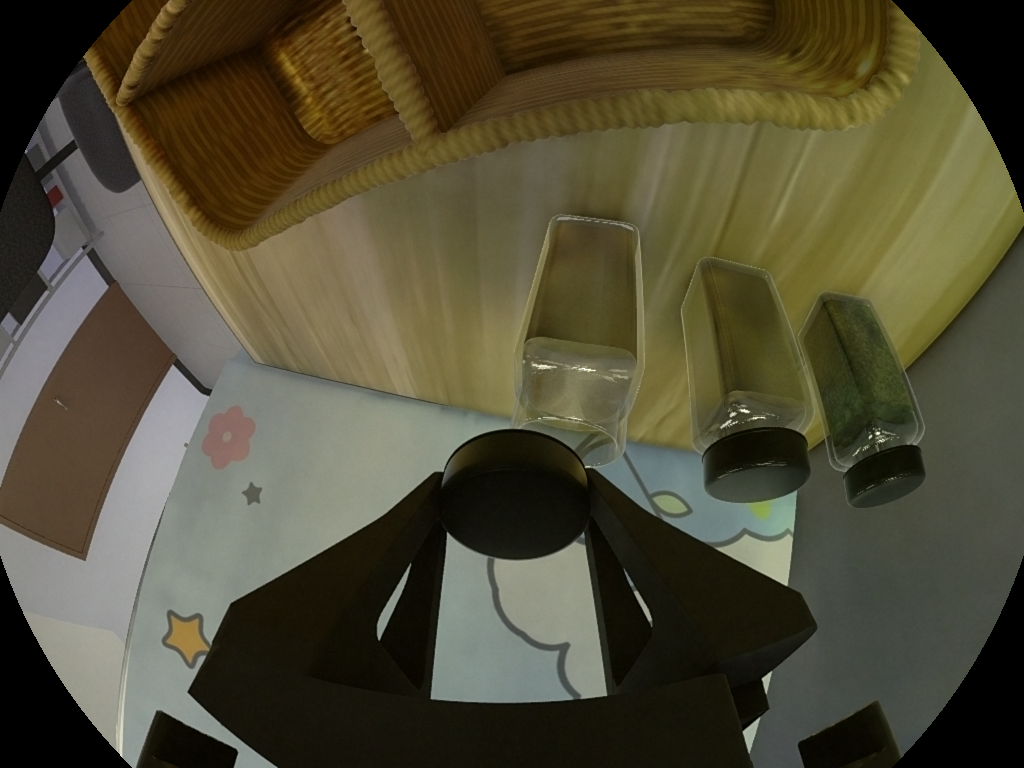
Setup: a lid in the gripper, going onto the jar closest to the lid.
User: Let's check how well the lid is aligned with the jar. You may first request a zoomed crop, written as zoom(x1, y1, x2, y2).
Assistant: zoom(300, 290, 680, 670)
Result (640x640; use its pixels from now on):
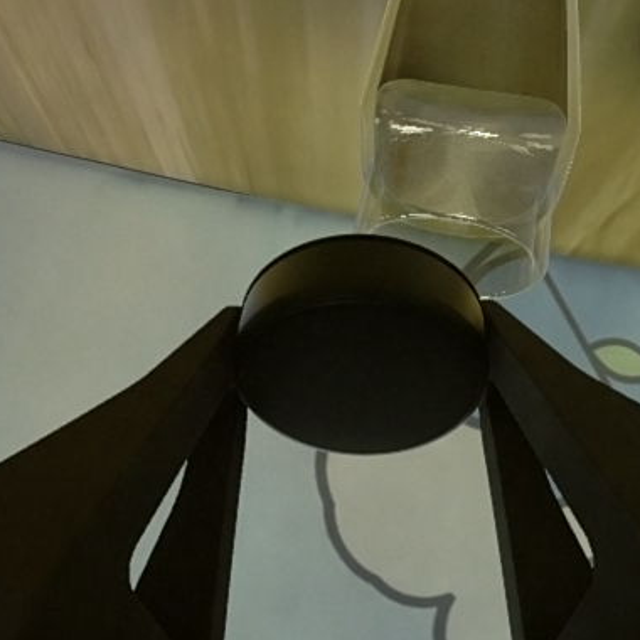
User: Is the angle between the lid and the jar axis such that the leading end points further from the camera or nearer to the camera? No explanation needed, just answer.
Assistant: Further
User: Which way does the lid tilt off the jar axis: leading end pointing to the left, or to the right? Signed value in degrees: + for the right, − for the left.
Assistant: -8
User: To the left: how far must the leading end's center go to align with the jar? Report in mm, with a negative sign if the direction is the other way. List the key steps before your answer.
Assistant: Leading end at (362, 330), jar at (448, 264)
Gap along the axis ≈ 16.1 mm
Pushed straight on, it lands at (379, 251)
Its miss has a component of 70.0 px to the left
Scale that way ≈ 5.31 px/mm
Offset = 70.0 / 5.31 = 13.2 mm
Answer: -13.2
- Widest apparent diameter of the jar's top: 198 px
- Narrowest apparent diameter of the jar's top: 86 px
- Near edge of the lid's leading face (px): (365, 231)
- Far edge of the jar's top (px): (437, 299)
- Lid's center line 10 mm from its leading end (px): (360, 372)
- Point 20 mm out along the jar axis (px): (432, 365)
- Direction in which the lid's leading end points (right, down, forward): [0.04, -0.48, 0.87]
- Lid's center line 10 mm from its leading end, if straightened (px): (350, 384)
